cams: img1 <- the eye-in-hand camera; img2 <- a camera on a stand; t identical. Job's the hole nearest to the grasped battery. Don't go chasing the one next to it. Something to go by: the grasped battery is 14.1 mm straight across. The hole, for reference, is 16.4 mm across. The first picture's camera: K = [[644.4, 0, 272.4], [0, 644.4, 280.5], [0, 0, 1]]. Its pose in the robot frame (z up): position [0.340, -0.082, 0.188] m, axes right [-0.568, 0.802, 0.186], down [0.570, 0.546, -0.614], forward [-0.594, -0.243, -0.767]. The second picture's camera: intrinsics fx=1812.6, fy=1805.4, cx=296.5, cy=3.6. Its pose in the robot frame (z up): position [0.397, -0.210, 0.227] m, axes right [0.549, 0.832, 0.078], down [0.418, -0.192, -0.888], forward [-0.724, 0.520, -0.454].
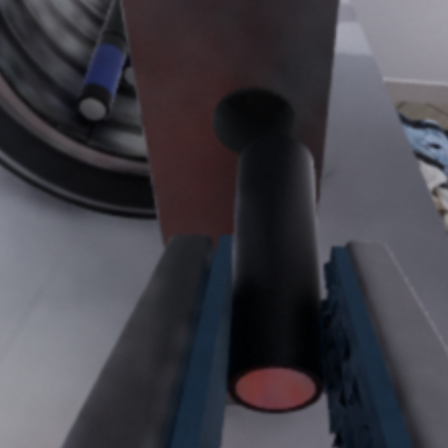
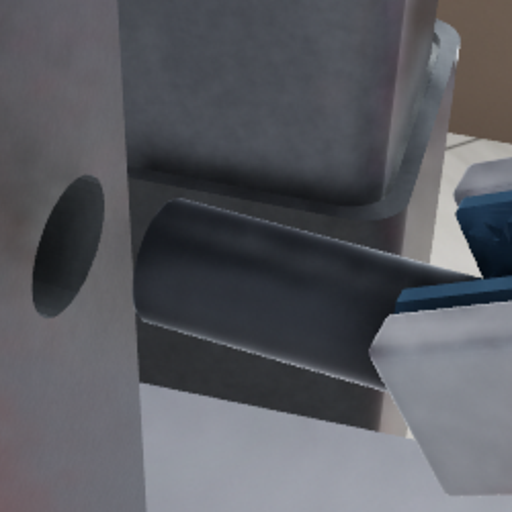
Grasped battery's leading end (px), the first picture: x=275, y=159
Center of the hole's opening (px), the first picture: x=254, y=124
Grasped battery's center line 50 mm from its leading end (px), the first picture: x=275, y=387
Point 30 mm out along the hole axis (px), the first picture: x=247, y=237
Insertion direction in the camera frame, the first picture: [0.02, -0.78, 0.63]
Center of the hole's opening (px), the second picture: x=69, y=246
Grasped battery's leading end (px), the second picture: x=147, y=255
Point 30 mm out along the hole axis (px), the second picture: x=321, y=325
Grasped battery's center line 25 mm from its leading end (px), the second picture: x=357, y=313
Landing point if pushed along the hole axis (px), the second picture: x=89, y=237
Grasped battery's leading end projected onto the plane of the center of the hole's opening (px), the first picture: x=276, y=134
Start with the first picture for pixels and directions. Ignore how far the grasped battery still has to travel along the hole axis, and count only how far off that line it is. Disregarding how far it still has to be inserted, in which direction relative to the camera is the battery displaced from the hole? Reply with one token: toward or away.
away
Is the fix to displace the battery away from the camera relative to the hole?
No
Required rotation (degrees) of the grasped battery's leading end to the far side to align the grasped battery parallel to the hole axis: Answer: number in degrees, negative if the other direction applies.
-1.6
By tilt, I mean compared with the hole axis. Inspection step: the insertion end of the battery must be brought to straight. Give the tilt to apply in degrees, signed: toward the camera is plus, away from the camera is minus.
1.6°
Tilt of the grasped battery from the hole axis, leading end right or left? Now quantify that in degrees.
Left, 0.8°
